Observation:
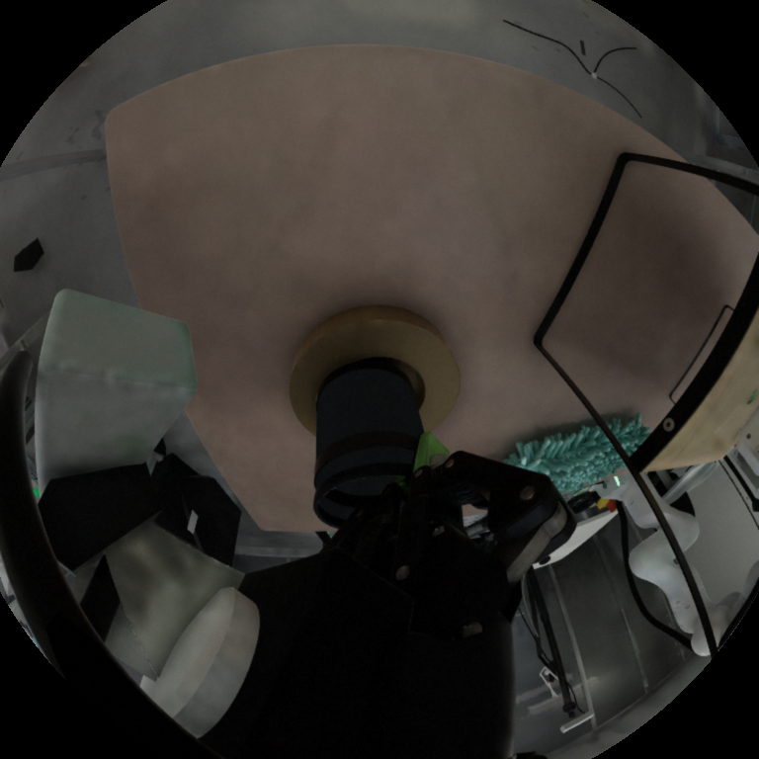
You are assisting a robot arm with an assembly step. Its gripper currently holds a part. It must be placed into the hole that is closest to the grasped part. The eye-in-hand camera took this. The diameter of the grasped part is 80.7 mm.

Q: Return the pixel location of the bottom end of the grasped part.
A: (365, 399)
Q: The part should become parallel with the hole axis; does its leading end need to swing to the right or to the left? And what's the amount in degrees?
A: Right, 1 degree
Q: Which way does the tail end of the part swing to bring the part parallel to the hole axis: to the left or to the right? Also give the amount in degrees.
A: Left, 1 degree
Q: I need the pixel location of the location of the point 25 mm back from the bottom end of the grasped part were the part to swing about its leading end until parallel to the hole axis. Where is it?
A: (367, 421)
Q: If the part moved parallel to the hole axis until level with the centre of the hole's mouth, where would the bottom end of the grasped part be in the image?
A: (365, 396)
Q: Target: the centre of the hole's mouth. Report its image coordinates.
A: (376, 398)
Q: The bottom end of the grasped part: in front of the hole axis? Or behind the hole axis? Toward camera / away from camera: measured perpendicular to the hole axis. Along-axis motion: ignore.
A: In front
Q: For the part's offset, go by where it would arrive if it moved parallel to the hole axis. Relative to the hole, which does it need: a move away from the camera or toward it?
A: away
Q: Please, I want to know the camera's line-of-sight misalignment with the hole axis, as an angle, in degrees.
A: 42 degrees
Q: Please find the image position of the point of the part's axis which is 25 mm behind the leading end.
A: (368, 422)
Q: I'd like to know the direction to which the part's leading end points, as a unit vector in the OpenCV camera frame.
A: [-0.12, -0.63, 0.77]
